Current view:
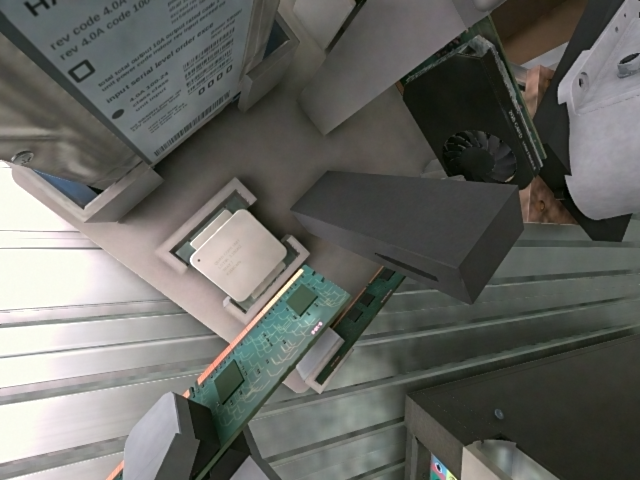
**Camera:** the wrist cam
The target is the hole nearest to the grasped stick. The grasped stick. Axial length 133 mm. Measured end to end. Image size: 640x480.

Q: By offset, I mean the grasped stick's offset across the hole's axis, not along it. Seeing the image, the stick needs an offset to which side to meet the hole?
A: The right
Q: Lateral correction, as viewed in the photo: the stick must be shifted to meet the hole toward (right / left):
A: Right
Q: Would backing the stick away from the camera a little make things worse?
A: No
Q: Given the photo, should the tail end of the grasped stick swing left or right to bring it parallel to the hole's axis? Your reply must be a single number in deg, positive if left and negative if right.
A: -1
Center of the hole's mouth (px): [402, 265]
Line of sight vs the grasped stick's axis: 83°
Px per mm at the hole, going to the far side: 0.9
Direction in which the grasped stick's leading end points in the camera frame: [0.67, -0.71, 0.22]
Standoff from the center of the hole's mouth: 26.2 mm
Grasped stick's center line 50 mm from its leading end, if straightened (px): [228, 392]
